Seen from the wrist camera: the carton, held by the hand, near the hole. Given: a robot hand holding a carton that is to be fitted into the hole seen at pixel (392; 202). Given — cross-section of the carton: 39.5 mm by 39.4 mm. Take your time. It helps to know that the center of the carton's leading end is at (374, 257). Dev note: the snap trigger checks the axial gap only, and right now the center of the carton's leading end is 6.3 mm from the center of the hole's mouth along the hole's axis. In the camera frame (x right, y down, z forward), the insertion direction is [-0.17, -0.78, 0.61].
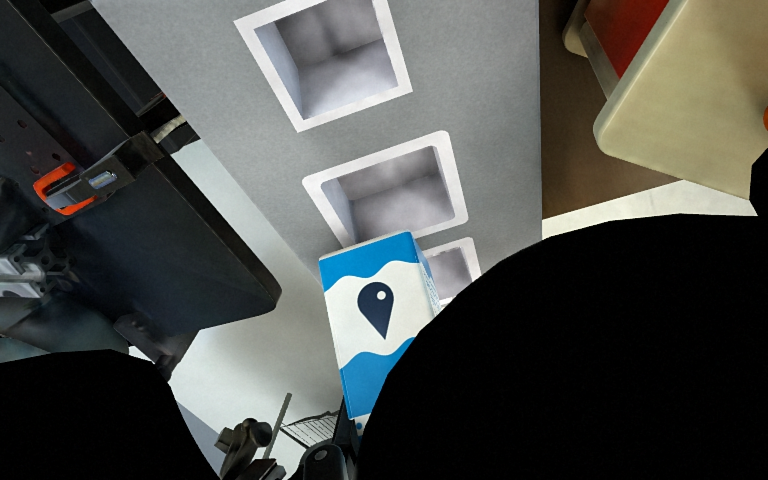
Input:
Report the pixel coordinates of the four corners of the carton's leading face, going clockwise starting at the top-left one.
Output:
(316, 255), (406, 224), (425, 258), (348, 283)
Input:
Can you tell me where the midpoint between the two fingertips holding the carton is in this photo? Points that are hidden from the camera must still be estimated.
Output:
(410, 392)
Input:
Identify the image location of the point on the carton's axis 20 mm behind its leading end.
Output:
(385, 300)
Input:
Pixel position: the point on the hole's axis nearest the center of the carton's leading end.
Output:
(395, 214)
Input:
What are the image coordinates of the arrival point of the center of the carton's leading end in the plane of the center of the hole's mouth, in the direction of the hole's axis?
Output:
(372, 245)
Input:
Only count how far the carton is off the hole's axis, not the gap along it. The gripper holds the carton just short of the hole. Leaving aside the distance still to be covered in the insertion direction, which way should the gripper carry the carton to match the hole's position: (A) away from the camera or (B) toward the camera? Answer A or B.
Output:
B
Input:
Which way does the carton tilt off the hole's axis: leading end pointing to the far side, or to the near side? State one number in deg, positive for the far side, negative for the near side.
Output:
-11
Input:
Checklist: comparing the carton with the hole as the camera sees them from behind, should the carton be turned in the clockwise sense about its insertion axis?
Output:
Yes
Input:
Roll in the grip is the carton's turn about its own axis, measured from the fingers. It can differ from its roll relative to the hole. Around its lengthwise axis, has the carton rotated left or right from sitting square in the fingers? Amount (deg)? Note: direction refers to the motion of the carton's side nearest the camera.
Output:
2° left
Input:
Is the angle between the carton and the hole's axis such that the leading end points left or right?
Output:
left
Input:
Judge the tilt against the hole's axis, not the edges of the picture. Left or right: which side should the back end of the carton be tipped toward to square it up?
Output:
Left
